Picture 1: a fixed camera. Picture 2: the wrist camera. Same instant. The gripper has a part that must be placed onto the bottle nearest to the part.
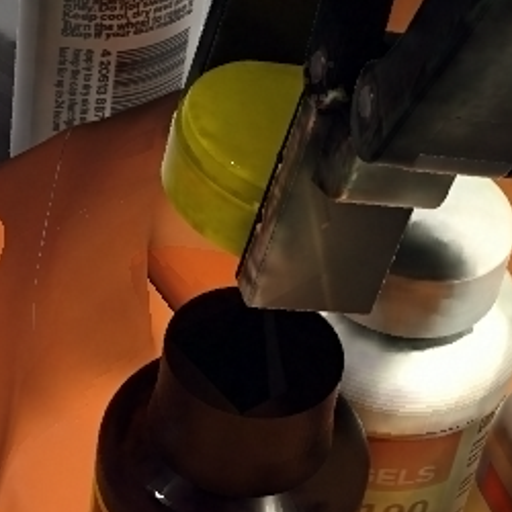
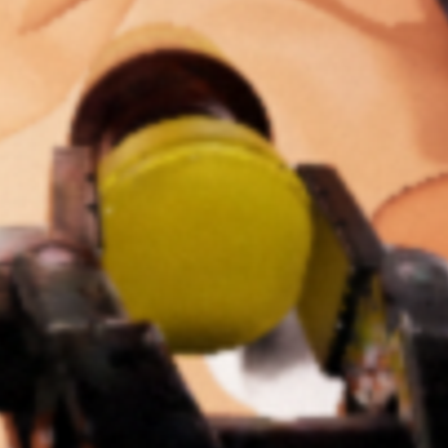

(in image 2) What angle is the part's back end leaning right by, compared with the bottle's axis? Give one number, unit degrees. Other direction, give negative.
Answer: 4.4
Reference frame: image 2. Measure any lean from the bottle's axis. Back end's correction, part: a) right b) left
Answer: b
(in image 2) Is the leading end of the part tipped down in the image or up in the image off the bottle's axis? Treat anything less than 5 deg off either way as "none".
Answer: Up
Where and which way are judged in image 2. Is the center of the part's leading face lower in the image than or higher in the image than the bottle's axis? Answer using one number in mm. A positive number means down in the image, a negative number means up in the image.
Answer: -0.1
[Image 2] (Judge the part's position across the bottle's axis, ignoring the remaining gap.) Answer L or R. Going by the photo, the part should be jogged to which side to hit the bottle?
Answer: L
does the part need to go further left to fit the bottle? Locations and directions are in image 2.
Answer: yes
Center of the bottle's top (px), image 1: (254, 350)
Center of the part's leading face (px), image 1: (281, 198)
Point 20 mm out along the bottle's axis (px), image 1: (270, 268)
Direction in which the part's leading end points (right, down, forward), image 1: [-0.30, 0.76, 0.57]
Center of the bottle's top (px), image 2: (176, 178)
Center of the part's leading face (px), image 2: (190, 223)
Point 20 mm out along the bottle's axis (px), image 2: (181, 202)
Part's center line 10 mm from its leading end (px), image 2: (198, 249)
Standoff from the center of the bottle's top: 35.2 mm
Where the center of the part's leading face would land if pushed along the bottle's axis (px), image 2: (180, 177)
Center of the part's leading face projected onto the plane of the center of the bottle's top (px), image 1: (252, 347)
